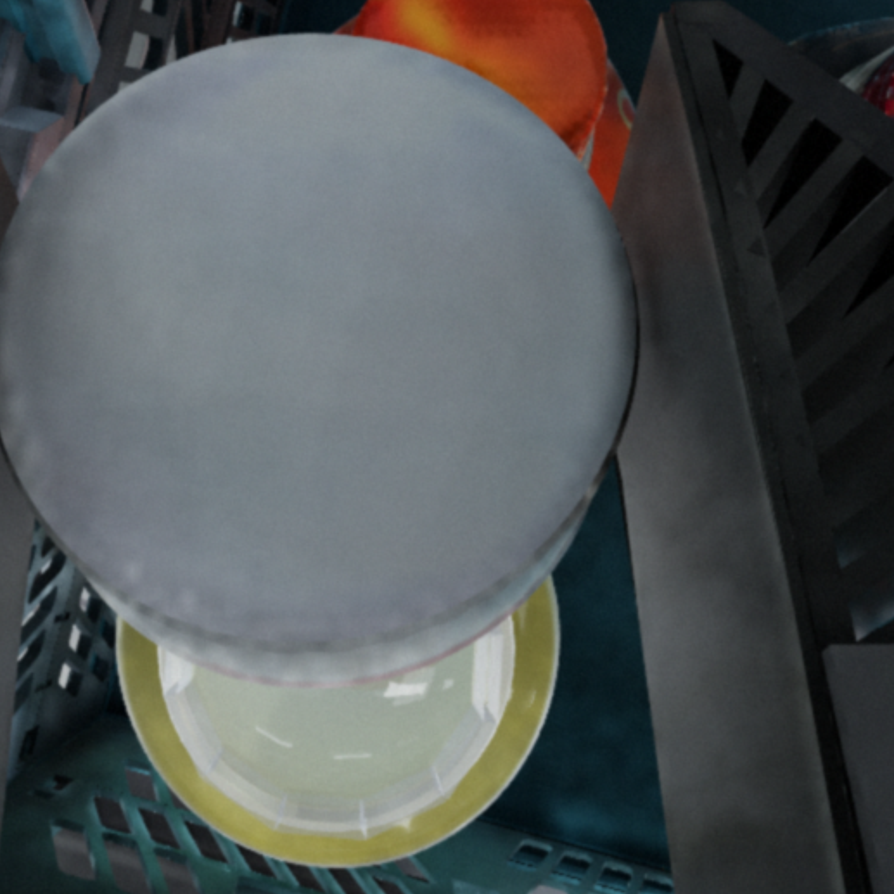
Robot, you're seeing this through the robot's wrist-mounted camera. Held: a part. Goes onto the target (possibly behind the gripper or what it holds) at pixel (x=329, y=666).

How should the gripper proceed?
Tilt the part's back end 15.6° toward the bottom of the picture, pivoting on its leading end. Move the part 0.0229 m toward the bottom of the picture. Then slide it straight on.

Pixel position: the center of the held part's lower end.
[317, 403]

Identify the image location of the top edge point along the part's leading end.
[319, 159]

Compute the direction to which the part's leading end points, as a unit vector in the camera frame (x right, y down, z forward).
[0.06, 0.35, 0.94]

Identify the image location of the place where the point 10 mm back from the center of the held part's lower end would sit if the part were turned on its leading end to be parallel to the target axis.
[310, 388]

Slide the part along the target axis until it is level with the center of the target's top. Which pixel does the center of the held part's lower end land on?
[331, 434]
